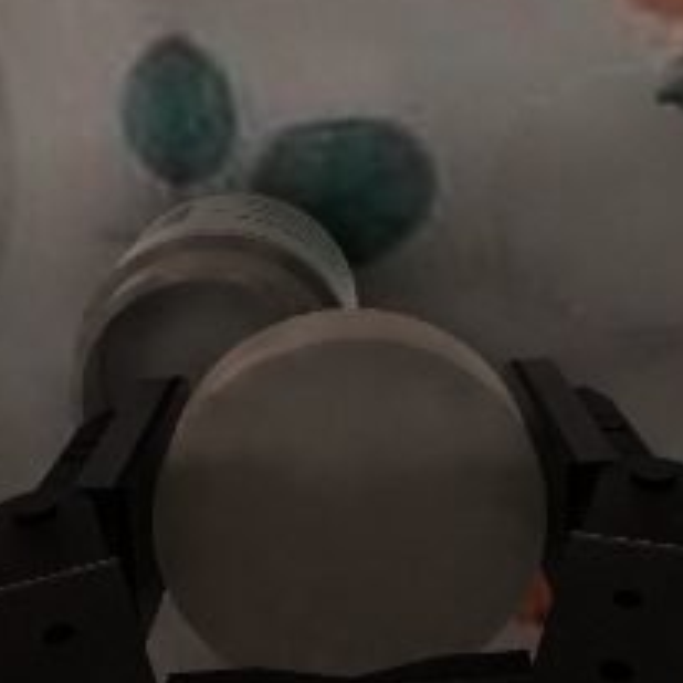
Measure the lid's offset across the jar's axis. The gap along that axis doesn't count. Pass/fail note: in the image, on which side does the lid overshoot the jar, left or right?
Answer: Right

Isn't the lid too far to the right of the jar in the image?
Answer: Yes

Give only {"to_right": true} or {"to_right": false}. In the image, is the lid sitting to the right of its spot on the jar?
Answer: {"to_right": true}
